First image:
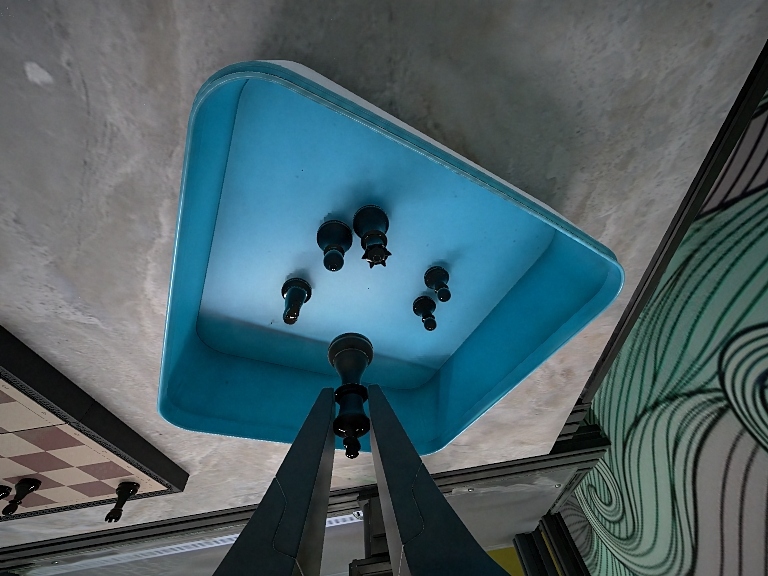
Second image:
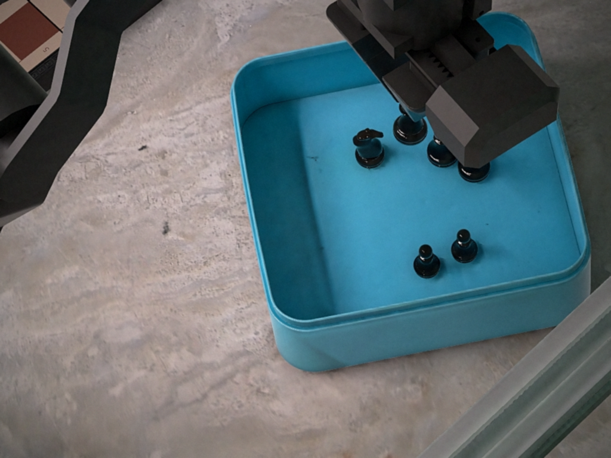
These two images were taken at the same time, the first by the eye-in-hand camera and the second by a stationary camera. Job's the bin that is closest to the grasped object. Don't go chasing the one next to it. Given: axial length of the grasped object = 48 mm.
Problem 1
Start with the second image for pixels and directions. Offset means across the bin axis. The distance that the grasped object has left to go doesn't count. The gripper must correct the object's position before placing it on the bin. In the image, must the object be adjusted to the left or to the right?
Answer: To the left

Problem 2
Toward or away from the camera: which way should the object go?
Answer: Toward the camera

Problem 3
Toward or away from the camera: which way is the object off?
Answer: Away from the camera

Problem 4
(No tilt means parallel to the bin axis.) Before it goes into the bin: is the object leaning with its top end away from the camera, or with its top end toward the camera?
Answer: away

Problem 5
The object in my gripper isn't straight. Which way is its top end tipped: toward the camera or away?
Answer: Away from the camera.
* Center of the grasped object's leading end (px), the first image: [350, 348]
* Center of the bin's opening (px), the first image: [376, 359]
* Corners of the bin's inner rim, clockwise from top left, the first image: [201, 33], [644, 275], [430, 459], [155, 428]
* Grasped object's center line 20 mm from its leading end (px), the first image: [351, 384]
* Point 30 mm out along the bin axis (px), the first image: [383, 417]
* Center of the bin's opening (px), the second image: [404, 161]
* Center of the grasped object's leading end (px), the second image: [410, 131]
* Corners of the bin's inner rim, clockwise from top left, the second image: [227, 64], [525, 6], [594, 264], [274, 327]
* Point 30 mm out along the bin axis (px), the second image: [401, 134]
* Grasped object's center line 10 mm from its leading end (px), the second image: [410, 122]
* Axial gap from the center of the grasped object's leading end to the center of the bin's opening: 0.35 cm
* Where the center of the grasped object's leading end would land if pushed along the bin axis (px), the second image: [410, 135]
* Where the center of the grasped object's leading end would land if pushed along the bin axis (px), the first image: [350, 342]

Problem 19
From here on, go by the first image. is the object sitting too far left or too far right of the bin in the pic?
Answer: too far left

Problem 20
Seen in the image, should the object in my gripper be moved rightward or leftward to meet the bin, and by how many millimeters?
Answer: Rightward, 11.6 mm
